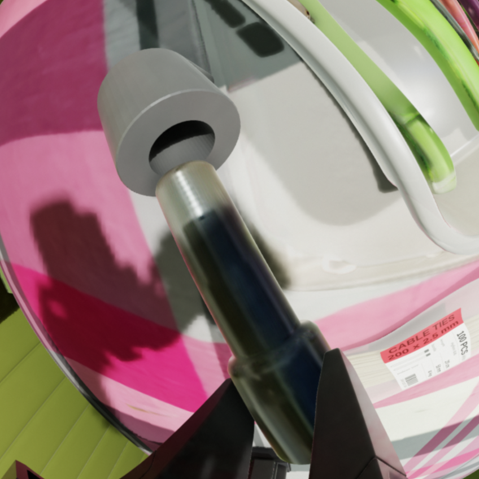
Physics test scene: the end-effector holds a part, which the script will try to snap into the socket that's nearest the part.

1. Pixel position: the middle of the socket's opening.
(183, 150)

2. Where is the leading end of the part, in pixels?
(183, 179)

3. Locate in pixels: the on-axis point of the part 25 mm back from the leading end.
(216, 246)

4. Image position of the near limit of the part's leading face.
(173, 165)

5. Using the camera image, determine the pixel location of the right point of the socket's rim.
(214, 132)

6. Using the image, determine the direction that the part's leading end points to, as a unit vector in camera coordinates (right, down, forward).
[-0.47, -0.87, 0.17]

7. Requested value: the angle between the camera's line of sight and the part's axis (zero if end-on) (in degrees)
61

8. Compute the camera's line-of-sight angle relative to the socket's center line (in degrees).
48

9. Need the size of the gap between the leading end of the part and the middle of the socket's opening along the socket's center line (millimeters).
2.9

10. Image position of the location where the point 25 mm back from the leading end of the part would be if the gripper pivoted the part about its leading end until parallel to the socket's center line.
(220, 240)

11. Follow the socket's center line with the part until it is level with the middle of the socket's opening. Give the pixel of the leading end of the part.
(180, 173)

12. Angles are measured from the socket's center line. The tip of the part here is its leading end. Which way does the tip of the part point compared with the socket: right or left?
Right

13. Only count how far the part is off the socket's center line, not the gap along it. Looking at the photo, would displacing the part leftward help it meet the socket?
No

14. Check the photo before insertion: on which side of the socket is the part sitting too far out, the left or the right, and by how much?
The left, 4.6 mm

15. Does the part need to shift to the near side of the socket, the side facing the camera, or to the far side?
near

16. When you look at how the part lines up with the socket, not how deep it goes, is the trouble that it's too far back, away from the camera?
Yes

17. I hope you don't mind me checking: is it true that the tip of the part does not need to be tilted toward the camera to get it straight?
Yes

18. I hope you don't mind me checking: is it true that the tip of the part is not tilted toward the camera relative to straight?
No
